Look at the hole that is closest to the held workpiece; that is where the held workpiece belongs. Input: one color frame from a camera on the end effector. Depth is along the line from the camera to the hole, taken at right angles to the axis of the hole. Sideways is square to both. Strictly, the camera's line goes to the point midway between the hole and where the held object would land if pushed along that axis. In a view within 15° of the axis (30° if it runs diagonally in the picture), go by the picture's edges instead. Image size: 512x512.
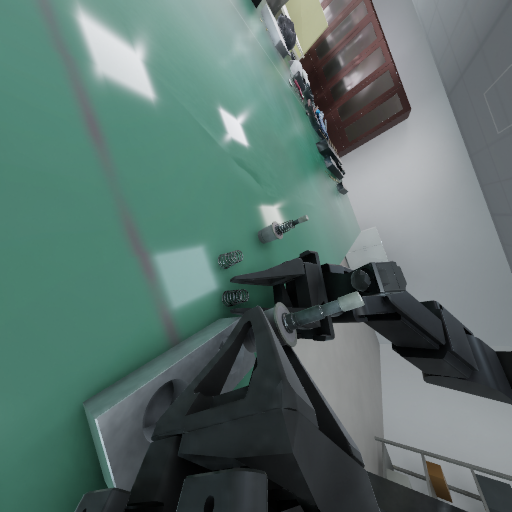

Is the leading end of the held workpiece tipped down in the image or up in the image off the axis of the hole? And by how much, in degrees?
14° down
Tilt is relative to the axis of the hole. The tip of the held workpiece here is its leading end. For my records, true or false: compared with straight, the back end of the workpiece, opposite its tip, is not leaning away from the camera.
False
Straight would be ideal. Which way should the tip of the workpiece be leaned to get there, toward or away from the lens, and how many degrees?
Away from the lens, 7°
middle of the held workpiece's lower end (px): (249, 335)
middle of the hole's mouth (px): (231, 353)
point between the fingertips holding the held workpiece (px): (262, 320)
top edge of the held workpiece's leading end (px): (247, 319)
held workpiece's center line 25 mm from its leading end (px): (277, 326)
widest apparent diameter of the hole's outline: 40 px
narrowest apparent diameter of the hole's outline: 26 px
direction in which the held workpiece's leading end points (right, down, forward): [-0.81, 0.44, 0.37]
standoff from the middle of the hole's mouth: 23 mm
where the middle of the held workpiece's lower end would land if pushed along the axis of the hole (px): (229, 335)
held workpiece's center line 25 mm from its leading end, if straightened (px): (276, 335)
